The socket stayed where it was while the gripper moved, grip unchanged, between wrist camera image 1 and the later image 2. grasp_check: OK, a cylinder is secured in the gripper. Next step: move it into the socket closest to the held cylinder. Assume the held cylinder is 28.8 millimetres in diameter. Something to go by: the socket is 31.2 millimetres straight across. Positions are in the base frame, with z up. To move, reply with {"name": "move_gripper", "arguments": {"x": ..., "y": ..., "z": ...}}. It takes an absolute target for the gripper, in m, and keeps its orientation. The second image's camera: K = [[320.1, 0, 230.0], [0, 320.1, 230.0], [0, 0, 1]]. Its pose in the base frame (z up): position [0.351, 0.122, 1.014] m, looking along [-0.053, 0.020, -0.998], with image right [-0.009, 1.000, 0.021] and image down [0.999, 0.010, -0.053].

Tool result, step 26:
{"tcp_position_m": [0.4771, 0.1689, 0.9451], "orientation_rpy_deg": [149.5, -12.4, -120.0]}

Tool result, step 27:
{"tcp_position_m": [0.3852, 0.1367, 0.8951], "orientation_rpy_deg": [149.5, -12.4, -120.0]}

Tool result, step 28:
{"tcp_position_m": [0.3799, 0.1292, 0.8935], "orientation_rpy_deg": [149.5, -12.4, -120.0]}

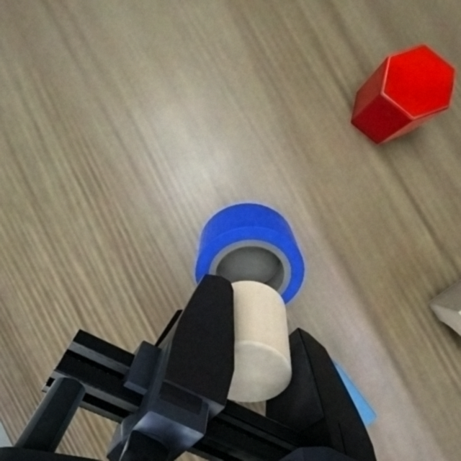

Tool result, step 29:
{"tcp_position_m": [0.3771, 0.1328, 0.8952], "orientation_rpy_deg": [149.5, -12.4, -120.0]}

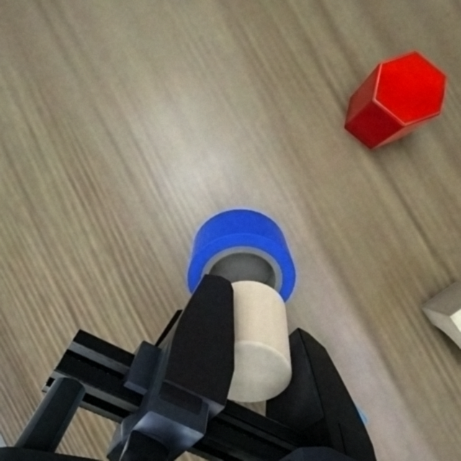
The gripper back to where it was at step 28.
{"name": "move_gripper", "arguments": {"x": 0.3799, "y": 0.1292, "z": 0.8935}}
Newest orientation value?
[149.5, -12.4, -120.0]
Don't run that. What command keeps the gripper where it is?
{"name": "move_gripper", "arguments": {"x": 0.3771, "y": 0.1328, "z": 0.8952}}
